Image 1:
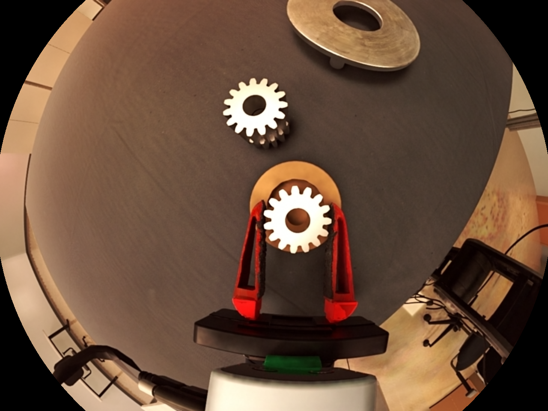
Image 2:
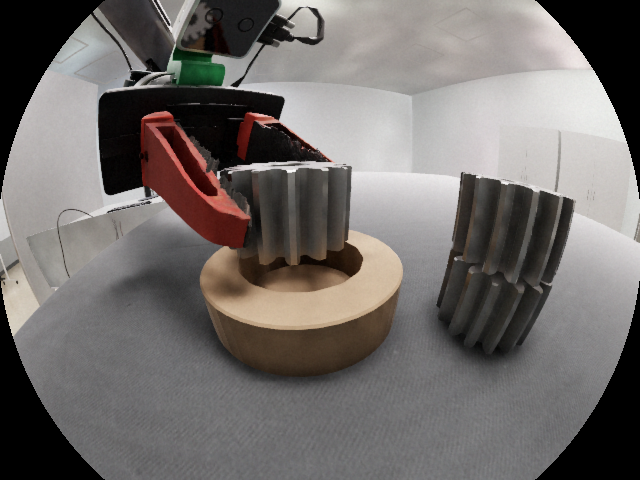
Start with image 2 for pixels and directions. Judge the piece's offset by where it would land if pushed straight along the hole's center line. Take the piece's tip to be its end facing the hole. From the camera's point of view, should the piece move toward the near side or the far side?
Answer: Toward the near side.
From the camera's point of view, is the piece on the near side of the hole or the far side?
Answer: The far side.
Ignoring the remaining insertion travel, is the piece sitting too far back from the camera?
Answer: Yes.
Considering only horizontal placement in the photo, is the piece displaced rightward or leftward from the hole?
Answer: It's displaced leftward.
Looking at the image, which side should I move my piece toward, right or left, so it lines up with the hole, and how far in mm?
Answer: Right, 4 mm
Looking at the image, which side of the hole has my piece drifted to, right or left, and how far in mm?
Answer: Left, 4 mm
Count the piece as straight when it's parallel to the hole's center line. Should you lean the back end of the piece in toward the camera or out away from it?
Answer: away
